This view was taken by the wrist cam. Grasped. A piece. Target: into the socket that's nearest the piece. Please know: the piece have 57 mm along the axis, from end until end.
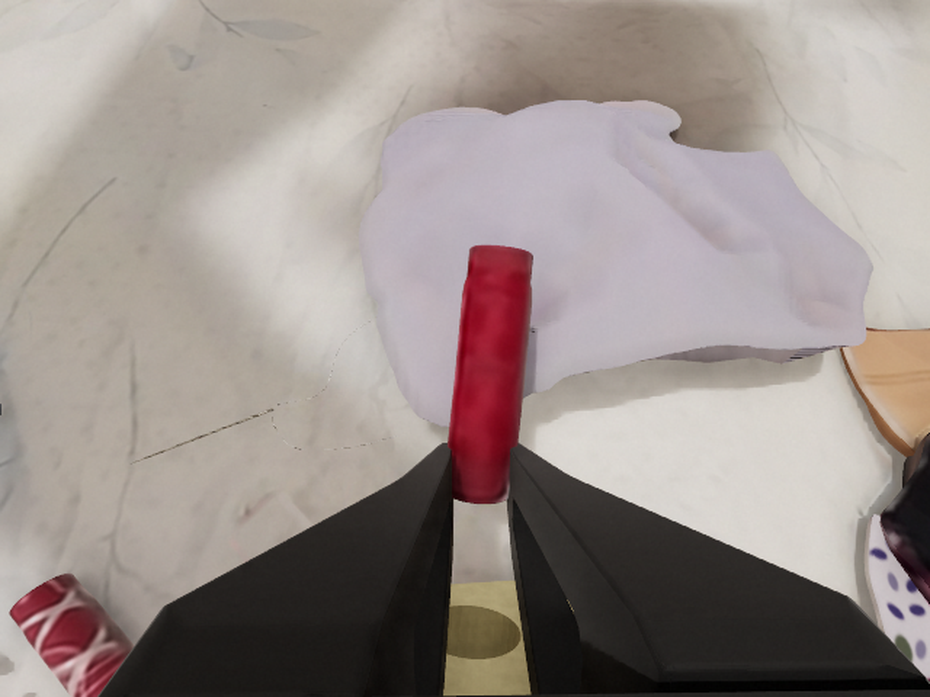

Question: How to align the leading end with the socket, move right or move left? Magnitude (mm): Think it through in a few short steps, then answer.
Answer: Leading end at (477, 494), socket at (471, 629)
Gap along the axis ≈ 29.8 mm
Pushed straight in, it lands at (464, 623)
Its miss has a component of 7.7 px left
Scale that way ≈ 4.37 px/mm
Offset = 7.7 / 4.37 = 1.8 mm
=> Right, 1.8 mm

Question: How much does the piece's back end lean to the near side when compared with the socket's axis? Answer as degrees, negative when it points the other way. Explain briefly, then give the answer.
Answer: If it were straight, the piece would be seen about 74° from end-on
It's seen about 71° from end-on
Its back end leans 74 - 71 = 3° to the near side, so its leading end points to the far side
=> +3

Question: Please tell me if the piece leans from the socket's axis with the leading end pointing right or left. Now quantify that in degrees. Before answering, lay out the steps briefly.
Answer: Leading end at (477, 494)
50 mm back along its center line: (498, 282)
If it were straight, that would be at (498, 284)
The difference has a component of 0.4 px left
At about 4.25 px/mm, that's 0.4 / 4.25 = 0.1 mm
Its back end leans asin(0.1 / 50) = 0° that way
=> 0°

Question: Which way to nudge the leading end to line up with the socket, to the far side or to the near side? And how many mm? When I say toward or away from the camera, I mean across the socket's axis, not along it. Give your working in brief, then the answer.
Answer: Leading end at (477, 494), socket at (471, 629)
Gap along the axis ≈ 29.8 mm
Pushed straight in, it lands at (464, 623)
Its miss has a component of 4.8 px to the far side
Scale that way ≈ 2.59 px/mm
Offset = 4.8 / 2.59 = 1.9 mm
=> Near side, 1.9 mm

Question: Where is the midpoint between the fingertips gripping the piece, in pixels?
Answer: (479, 465)

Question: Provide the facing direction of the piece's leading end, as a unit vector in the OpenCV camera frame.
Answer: [-0.10, 1.00, 0.02]
